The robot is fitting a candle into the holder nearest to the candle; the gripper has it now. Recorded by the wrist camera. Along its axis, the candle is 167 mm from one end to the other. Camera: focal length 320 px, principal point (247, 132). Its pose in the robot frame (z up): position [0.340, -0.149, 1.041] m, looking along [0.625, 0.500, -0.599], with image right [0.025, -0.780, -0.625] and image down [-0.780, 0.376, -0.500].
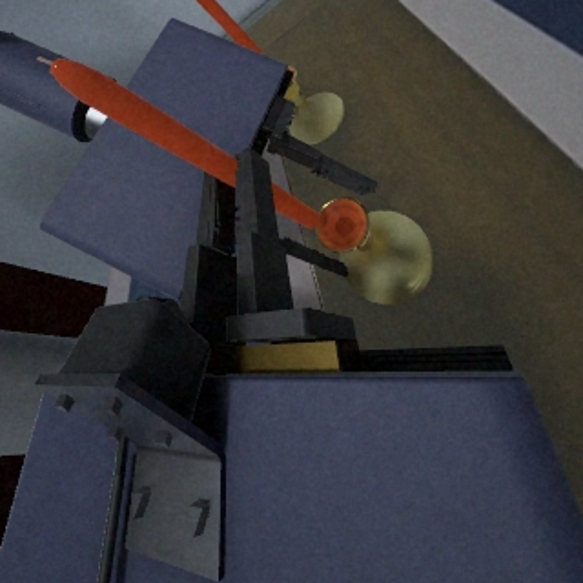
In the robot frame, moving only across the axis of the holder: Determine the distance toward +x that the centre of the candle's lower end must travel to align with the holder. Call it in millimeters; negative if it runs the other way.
-3
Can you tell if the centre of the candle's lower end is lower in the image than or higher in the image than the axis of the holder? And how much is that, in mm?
Lower, 8 mm
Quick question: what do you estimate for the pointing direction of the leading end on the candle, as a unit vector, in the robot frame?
[0.11, 0.08, -0.99]
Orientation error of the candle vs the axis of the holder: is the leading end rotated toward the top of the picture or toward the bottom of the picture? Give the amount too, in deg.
Up, 1°
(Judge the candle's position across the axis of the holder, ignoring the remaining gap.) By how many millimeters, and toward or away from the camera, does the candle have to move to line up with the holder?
12 mm toward the camera.
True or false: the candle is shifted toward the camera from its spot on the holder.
False
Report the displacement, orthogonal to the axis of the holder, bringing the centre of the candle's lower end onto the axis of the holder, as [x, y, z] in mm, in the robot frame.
[-2.9, -14.3, 0.0]
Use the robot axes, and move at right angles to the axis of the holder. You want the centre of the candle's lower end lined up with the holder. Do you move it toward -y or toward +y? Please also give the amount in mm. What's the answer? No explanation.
-y, 14 mm
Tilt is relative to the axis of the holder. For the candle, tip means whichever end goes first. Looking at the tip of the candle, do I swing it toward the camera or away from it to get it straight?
Toward
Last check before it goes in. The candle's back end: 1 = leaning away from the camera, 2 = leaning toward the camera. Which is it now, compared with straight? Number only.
2
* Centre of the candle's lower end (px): (311, 219)
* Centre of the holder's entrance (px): (340, 223)
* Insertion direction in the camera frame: [0.63, 0.50, 0.60]
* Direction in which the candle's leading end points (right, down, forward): [0.56, 0.44, 0.70]
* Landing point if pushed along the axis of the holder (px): (319, 224)
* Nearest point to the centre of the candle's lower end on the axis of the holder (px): (333, 218)
